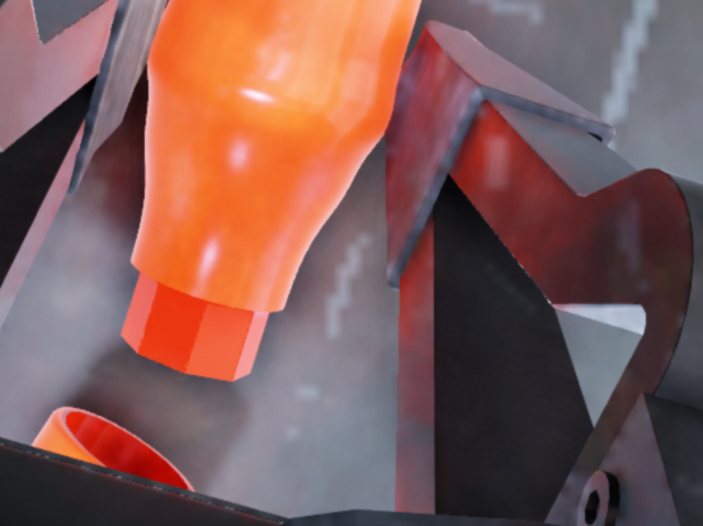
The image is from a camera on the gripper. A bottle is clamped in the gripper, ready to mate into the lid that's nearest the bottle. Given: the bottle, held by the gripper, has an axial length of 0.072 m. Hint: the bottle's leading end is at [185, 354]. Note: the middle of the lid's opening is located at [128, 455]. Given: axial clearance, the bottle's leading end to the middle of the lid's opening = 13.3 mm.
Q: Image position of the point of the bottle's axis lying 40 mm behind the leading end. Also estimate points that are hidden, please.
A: [286, 31]
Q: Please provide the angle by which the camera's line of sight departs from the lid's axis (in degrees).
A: 75 degrees
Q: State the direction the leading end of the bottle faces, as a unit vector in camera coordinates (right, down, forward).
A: [-0.30, 0.95, 0.07]
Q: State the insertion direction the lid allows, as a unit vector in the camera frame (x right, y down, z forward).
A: [-0.55, 0.84, -0.01]
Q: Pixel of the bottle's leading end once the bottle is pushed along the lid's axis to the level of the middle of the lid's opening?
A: [123, 449]
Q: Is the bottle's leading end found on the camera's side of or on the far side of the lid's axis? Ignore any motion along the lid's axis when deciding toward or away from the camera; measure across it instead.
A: far side
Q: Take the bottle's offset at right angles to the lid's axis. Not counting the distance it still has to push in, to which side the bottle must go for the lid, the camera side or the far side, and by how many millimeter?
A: To the camera side, 1.3 mm.
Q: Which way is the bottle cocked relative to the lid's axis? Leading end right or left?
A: right
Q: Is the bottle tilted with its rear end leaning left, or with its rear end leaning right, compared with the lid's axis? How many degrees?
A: left, 16 degrees
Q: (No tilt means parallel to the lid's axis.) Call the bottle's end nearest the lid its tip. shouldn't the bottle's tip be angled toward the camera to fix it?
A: yes
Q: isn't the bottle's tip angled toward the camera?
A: no
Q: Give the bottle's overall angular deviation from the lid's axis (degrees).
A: 16 degrees
